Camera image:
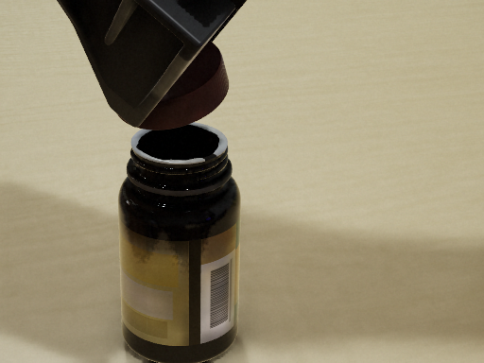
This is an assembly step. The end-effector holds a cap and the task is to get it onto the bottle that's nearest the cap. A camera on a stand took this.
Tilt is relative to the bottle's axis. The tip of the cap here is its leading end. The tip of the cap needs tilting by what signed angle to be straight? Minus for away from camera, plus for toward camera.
+12.2°

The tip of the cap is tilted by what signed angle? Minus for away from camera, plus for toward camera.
-12.2°

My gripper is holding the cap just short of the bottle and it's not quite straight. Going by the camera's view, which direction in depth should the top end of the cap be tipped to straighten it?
Away from the camera

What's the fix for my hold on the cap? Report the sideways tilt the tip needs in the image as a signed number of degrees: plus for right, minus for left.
-11.9°

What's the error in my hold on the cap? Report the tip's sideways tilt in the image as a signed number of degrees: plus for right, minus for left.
11.9°

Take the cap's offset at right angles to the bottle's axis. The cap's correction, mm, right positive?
2.6 mm

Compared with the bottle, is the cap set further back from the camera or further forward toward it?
Further forward

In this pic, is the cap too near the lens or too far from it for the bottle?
Too near
